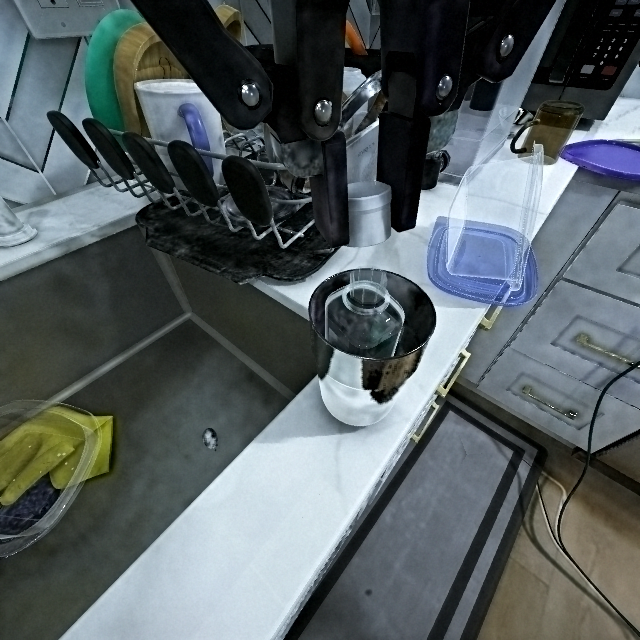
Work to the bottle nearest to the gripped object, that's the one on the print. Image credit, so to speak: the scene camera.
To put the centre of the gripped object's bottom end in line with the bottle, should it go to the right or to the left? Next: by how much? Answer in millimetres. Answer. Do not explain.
4.7 mm right

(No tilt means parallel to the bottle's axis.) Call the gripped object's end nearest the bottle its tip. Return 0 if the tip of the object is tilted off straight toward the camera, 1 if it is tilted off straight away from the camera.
0

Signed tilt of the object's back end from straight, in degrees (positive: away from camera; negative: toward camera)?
+8.4°

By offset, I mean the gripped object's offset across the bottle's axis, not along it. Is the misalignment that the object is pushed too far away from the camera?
No

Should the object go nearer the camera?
No

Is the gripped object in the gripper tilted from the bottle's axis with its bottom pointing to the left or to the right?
right

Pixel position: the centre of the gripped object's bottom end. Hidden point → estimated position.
[363, 235]

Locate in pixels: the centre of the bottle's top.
[368, 276]

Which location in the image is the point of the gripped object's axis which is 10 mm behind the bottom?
[361, 212]

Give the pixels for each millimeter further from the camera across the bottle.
1.3

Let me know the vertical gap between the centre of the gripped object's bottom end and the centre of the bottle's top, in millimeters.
22.8

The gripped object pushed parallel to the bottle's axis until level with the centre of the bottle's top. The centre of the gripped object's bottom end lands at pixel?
[358, 278]
